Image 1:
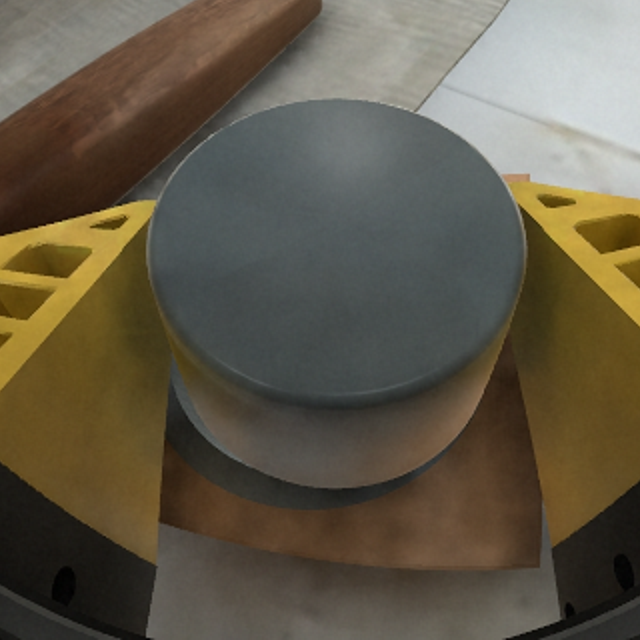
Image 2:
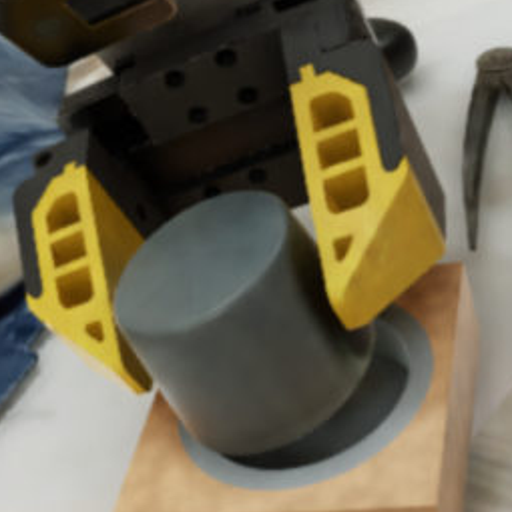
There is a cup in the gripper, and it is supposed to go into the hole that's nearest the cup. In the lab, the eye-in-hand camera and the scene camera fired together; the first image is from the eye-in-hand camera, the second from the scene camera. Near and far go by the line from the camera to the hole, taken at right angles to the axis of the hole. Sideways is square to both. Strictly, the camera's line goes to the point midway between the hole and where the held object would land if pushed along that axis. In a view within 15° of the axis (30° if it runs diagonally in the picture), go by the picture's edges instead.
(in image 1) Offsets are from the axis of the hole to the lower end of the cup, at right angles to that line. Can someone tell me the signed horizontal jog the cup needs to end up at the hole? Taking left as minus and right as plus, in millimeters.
-4.3 mm

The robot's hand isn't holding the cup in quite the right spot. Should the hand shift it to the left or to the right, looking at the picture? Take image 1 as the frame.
It should shift it to the left.

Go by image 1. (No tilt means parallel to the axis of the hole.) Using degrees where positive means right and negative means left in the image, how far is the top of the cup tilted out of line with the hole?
9°

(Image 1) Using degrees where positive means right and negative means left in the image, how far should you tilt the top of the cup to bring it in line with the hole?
-9°

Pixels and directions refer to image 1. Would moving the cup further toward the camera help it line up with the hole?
No
